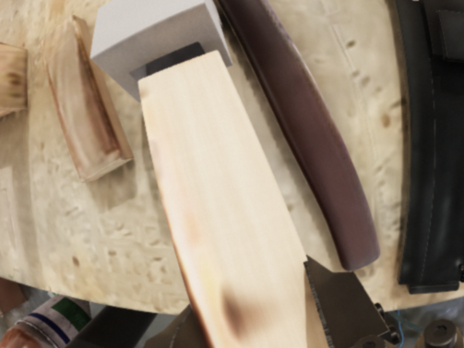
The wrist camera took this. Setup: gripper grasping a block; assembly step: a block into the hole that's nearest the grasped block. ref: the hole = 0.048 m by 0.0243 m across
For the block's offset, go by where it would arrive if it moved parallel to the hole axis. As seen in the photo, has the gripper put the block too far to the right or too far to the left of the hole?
It has put it too far to the right.
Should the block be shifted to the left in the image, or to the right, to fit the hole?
It should be shifted to the left.
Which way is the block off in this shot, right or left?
It's off to the right.
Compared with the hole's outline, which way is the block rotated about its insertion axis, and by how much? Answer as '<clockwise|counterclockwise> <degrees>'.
clockwise 8.1
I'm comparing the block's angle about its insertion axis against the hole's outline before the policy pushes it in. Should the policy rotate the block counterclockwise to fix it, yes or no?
Yes.
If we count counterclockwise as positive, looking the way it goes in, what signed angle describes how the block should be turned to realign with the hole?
8.1°
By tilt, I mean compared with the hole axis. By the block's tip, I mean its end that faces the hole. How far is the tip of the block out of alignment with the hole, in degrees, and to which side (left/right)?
5.2 degrees, left
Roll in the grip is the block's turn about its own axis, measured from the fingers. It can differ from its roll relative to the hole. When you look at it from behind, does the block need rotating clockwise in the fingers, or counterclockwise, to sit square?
counterclockwise
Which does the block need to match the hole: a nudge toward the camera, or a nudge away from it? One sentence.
It needs a nudge away from the camera.
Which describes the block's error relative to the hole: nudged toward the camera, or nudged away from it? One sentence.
It's nudged toward the camera.
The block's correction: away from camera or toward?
Away from the camera.
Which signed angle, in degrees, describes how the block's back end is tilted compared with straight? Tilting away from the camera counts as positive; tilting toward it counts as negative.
-4.4°
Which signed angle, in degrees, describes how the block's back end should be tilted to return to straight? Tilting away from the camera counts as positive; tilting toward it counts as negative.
+4.4°
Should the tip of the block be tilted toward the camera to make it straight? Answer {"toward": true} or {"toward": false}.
{"toward": true}
